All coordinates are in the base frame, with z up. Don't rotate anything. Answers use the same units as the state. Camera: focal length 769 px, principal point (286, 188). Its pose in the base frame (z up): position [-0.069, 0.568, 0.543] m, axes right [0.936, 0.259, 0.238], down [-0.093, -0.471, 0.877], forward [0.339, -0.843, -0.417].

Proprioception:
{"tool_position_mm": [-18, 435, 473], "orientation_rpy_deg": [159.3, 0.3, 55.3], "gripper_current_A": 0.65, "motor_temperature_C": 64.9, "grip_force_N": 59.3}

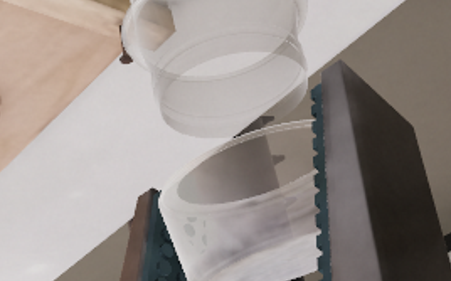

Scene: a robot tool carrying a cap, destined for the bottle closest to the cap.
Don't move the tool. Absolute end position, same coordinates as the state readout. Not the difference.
[-18, 435, 473]

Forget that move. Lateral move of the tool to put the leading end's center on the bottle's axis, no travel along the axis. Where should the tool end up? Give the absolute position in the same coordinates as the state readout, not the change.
[-19, 434, 473]
